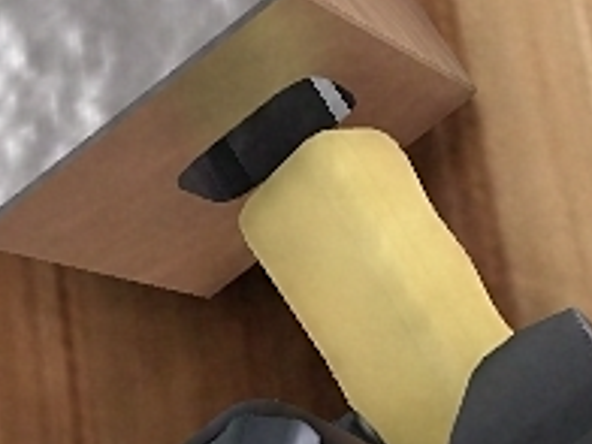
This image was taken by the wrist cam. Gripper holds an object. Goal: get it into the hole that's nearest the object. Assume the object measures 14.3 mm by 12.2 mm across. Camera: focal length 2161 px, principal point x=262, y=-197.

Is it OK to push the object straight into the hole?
No. Roll the object 20° clockwise, as seen from its rear end. Move the object 1.7 mm to the left. Then guide it straight in.
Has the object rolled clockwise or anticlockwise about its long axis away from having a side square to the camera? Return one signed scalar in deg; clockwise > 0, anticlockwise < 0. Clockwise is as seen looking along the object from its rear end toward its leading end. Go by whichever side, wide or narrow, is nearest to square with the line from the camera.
-34
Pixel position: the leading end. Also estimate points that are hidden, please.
x=303, y=164
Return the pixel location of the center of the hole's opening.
x=267, y=141
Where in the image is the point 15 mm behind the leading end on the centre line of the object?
x=393, y=304
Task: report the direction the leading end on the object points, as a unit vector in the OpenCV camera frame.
[-0.51, -0.73, 0.46]
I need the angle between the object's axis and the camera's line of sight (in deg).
71°
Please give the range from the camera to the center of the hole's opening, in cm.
19.7 cm
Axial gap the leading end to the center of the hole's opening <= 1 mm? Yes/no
no
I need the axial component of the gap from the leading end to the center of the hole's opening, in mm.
3.8 mm
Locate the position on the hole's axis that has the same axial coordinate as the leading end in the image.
x=288, y=175
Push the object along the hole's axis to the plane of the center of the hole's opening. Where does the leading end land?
x=282, y=130
